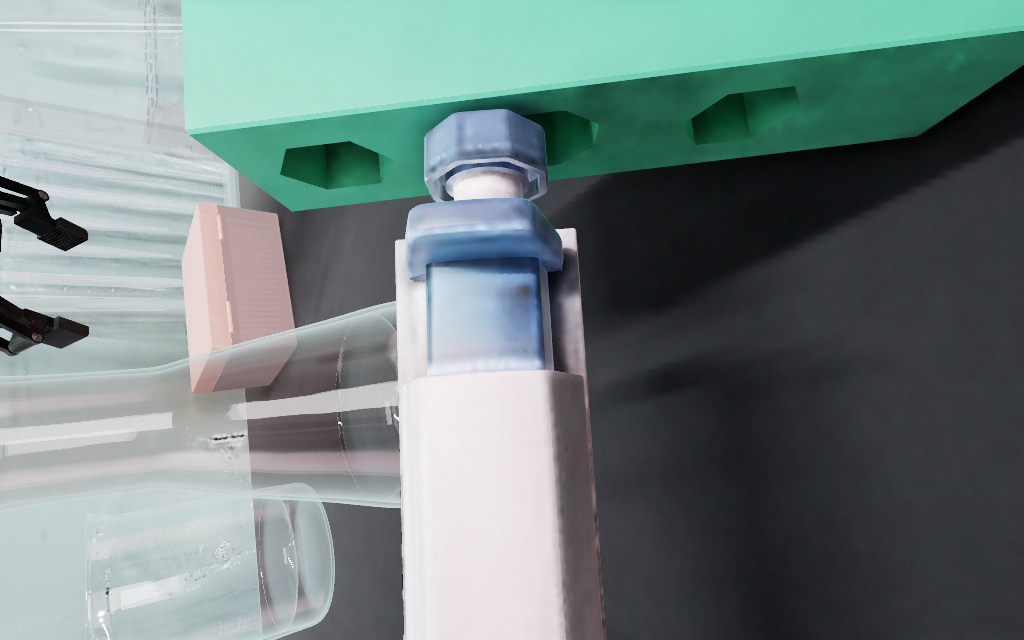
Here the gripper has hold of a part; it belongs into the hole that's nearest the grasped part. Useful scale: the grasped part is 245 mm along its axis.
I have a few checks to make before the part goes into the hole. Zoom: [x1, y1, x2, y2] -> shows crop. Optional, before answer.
[70, 0, 700, 630]
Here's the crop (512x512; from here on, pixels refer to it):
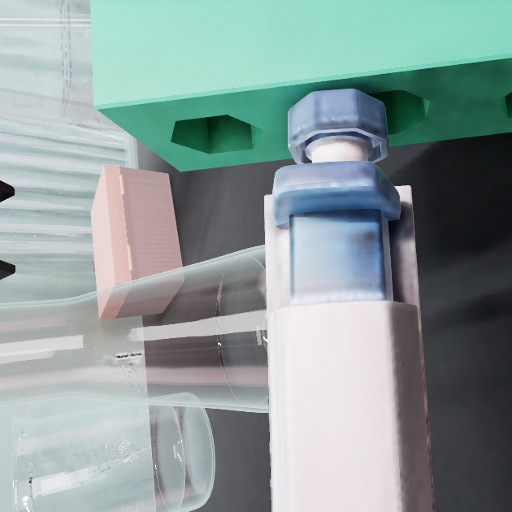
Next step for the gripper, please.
Tilt the part's tail end 3° to the right and 4° further from the camera, pivoting on its leading end. Move the part 7.8 mm to the right and 5.9 mm further from the camera. Then guide it straight in.
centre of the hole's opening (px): [379, 116]
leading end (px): [337, 114]
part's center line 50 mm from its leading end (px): [350, 398]
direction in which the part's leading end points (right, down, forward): [-0.05, -0.98, 0.21]
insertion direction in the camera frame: [-0.11, -0.99, 0.13]
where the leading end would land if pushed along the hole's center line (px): [337, 107]
